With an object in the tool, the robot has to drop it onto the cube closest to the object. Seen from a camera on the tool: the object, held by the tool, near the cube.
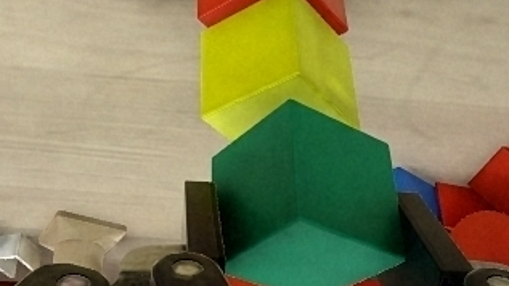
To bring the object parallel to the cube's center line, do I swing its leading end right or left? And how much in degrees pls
0 deg
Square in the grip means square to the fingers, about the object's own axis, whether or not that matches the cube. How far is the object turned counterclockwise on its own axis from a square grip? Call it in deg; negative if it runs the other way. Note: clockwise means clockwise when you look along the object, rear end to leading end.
-31
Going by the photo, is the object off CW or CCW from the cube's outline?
It's off 17° CCW.
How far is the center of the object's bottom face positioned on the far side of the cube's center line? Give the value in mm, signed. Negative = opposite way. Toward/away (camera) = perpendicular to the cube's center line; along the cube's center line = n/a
-6
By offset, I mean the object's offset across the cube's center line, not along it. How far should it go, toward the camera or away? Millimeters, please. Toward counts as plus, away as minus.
-6 mm
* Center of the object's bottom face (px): (298, 149)
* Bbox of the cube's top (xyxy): [198, 73, 363, 170]
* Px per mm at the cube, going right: 4.1
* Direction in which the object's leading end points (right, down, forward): [0.03, -0.81, 0.59]
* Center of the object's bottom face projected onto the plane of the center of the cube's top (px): (294, 110)
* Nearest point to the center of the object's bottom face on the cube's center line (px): (284, 165)
